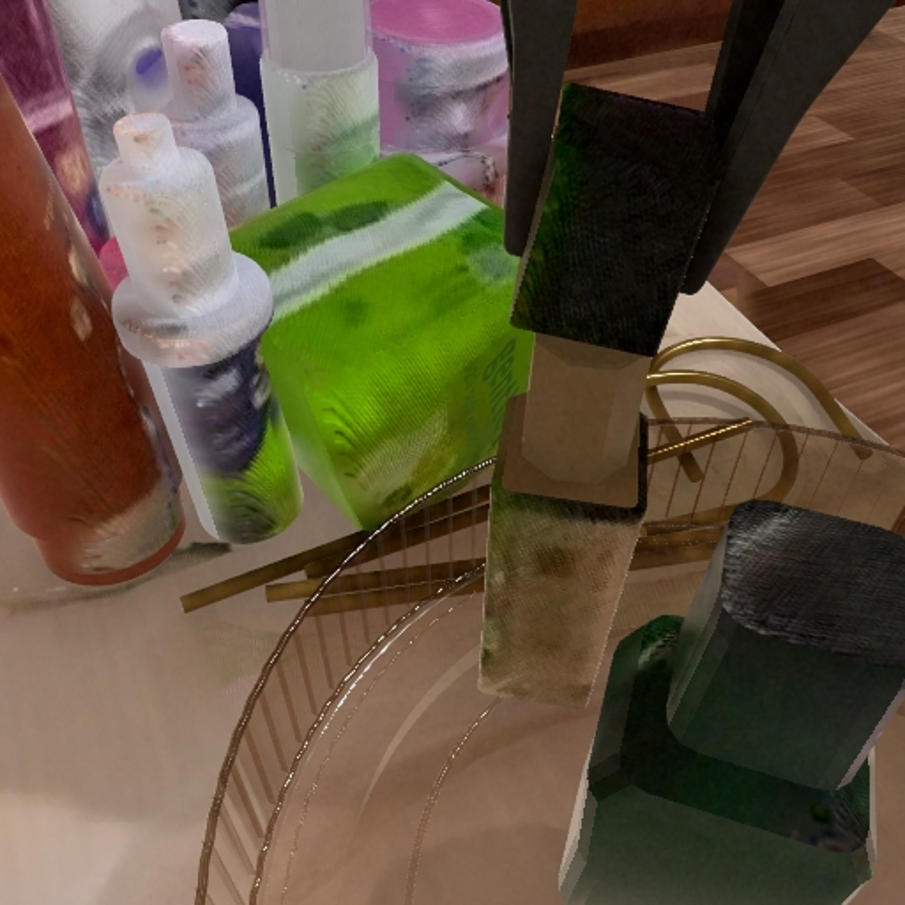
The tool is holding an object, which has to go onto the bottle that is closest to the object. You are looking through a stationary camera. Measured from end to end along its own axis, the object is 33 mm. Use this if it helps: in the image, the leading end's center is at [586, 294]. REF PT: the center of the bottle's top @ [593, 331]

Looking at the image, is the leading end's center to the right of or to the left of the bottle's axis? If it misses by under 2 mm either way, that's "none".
Left
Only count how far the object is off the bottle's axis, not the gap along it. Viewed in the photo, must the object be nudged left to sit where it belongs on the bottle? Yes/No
No
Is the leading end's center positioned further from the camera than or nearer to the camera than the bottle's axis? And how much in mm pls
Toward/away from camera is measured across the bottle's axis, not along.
Further, 6.7 mm
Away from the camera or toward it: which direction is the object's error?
Away from the camera.
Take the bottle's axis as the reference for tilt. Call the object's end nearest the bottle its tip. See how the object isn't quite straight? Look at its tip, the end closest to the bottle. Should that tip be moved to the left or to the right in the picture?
Right
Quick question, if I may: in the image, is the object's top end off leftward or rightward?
It is off 7° rightward.
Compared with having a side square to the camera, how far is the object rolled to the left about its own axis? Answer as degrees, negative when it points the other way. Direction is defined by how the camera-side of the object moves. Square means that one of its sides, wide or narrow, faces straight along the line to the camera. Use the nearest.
-8
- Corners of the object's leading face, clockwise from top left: [523, 237], [655, 265], [657, 359], [507, 326]
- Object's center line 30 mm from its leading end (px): [632, 147]
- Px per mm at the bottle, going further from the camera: 3.1
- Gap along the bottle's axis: 3.7 mm
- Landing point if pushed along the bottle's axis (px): [583, 309]
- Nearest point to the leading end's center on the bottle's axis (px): [596, 315]
